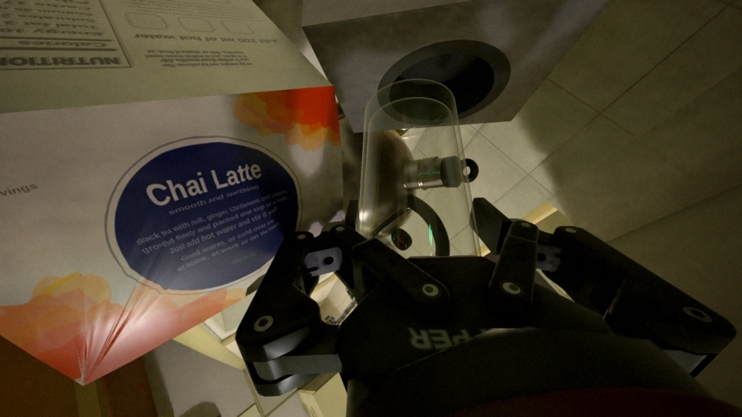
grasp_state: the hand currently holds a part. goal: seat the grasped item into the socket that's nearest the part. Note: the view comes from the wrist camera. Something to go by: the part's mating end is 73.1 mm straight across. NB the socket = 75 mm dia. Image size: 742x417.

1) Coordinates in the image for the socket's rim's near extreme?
[441, 54]

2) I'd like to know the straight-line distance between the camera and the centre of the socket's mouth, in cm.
20.2 cm

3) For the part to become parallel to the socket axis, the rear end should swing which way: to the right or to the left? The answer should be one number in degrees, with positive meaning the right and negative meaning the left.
-2

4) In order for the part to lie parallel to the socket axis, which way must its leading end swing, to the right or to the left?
Right

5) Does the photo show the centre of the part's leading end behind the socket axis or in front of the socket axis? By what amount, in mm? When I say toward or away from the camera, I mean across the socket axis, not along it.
2 mm behind

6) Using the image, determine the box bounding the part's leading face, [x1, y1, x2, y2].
[366, 76, 452, 128]

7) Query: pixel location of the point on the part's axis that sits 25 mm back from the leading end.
[409, 136]

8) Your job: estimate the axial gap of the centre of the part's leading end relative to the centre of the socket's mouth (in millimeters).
6

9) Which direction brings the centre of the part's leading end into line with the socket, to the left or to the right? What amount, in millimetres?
23 mm right

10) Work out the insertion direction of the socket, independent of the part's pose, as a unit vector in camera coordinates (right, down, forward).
[0.01, -0.99, 0.16]

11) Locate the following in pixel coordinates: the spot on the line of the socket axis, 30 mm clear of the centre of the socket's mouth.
[440, 130]

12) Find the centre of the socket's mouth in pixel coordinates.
[438, 93]

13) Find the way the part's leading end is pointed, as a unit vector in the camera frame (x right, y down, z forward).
[-0.02, -0.98, 0.17]

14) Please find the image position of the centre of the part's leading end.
[408, 107]

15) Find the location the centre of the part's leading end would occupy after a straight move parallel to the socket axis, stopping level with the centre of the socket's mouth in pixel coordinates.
[408, 100]
